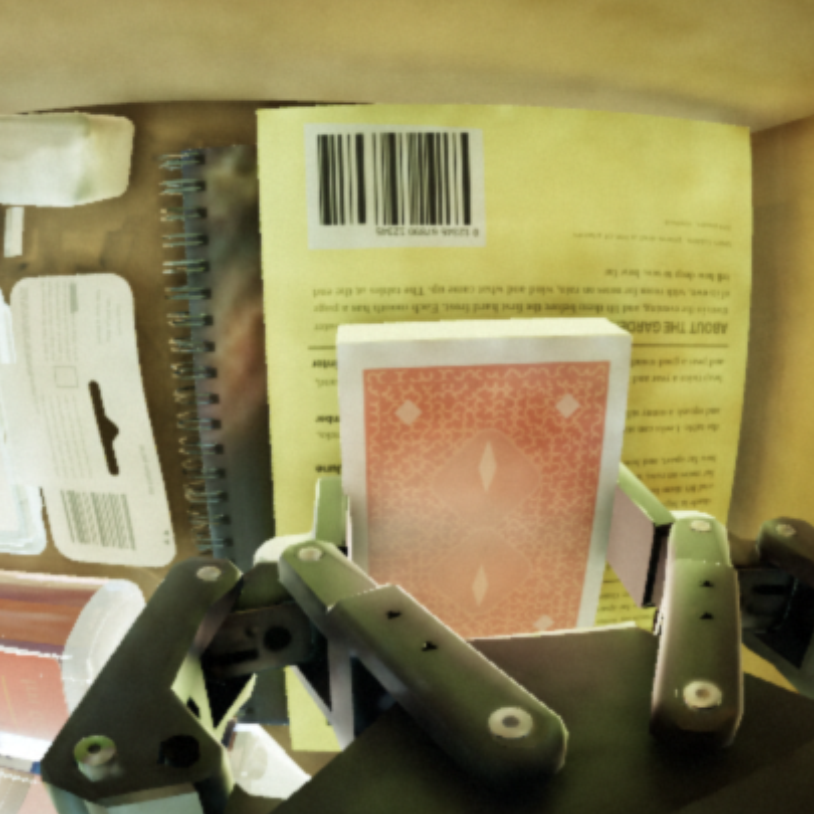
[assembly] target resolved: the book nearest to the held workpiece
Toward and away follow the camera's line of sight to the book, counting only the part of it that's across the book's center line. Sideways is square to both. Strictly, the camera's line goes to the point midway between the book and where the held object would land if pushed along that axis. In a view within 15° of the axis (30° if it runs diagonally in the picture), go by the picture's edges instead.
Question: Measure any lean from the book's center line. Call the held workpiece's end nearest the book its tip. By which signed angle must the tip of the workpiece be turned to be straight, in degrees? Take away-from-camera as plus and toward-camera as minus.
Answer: +5.0°

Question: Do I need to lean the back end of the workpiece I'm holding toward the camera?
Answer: Yes.

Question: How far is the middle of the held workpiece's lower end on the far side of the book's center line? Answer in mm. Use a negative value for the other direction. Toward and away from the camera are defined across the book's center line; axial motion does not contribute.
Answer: -8.0

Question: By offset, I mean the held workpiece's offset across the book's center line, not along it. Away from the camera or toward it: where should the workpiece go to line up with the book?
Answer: Away from it

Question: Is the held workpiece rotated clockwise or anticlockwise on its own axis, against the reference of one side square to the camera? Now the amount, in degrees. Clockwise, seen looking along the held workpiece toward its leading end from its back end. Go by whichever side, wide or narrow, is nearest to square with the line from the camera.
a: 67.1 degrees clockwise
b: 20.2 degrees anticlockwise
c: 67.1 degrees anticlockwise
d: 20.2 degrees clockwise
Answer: d
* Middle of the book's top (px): (520, 479)
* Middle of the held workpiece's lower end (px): (471, 493)
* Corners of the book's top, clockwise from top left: (250, 109), (751, 126), (677, 724), (291, 752)
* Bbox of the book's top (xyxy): [250, 109, 751, 752]
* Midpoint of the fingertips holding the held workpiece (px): (469, 494)
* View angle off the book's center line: 24.8 degrees
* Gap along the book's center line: 10.6 mm
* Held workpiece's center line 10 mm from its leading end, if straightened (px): (477, 508)
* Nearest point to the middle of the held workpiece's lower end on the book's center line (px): (529, 493)
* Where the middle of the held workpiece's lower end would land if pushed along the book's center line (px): (465, 479)
